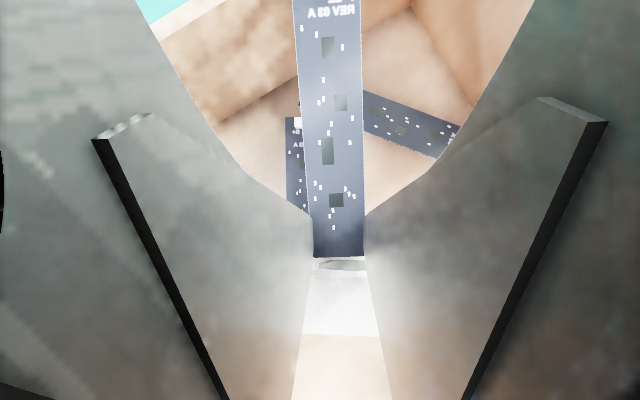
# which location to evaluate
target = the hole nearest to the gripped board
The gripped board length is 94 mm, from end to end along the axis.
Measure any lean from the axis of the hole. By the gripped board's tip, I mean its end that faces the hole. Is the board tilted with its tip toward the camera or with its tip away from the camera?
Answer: It's tilted 2.1° with its tip toward the camera.

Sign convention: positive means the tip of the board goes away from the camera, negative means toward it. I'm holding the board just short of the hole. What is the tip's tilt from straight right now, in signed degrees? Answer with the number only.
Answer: -2.1

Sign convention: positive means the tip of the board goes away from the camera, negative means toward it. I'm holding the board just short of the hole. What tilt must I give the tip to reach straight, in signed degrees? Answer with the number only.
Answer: 2.1

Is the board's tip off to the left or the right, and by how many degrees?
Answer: The right, 4.1°

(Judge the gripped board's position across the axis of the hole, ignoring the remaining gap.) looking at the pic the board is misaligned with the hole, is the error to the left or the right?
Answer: to the left

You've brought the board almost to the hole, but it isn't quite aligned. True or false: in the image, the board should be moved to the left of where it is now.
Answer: False
